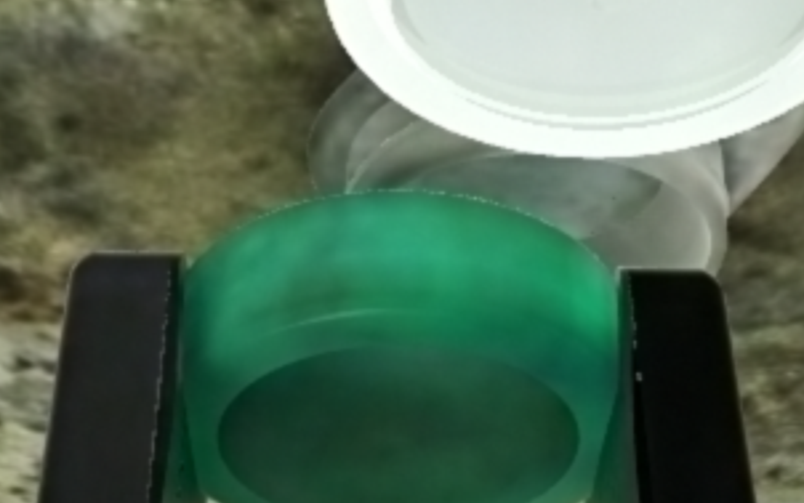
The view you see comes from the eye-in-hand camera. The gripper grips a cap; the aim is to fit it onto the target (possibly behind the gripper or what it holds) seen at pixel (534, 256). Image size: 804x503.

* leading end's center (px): [399, 330]
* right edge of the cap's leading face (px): [626, 328]
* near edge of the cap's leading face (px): [391, 186]
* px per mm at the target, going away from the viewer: 7.4
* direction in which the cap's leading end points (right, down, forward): [-0.01, -0.84, 0.55]
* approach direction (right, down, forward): [0.02, -0.89, 0.46]
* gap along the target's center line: 6.5 mm
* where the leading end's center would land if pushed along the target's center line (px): [401, 248]

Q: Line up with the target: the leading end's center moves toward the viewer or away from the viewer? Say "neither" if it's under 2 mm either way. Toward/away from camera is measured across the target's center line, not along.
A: neither

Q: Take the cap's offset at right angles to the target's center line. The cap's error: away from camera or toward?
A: Toward the camera.

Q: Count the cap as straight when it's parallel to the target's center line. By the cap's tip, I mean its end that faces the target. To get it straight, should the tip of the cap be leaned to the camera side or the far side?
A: Lean it 6° to the camera side.

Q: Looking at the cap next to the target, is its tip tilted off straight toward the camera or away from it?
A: Its tip is tilted off away from the camera.

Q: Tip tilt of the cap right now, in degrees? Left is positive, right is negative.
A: +2°

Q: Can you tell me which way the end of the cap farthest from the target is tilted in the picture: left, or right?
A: Right
